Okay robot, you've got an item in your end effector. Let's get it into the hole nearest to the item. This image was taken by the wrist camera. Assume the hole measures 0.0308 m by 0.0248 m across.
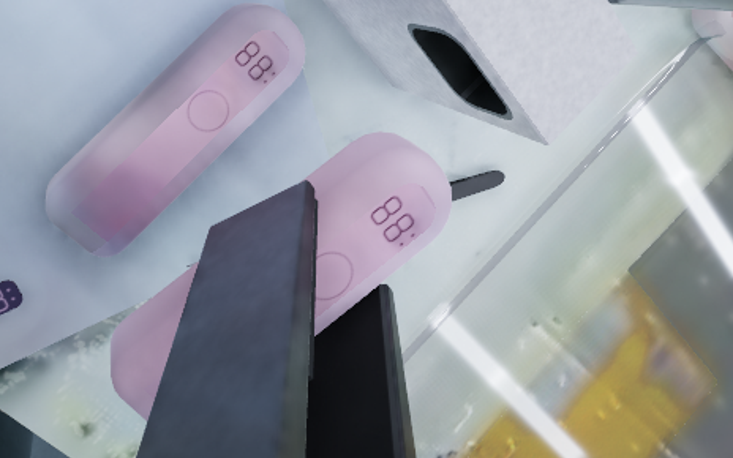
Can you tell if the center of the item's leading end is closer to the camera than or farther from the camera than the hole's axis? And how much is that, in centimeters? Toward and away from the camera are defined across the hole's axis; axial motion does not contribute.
Closer, 0.14 cm
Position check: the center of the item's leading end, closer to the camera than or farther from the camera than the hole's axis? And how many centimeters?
Closer, 0.14 cm
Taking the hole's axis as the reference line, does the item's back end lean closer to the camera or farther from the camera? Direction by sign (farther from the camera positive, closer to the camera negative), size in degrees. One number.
0
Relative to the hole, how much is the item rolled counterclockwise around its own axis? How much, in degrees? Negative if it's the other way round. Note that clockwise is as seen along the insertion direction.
-1
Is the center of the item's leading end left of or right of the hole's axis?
Right
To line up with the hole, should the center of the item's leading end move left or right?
Left
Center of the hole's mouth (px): (458, 71)
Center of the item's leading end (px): (429, 160)
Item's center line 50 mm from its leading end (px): (280, 277)
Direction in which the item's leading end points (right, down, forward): [0.79, -0.61, 0.07]
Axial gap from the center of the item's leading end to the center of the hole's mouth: 2.37 cm
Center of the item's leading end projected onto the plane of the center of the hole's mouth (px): (490, 98)
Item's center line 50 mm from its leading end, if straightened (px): (295, 296)
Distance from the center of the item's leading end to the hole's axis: 1.13 cm
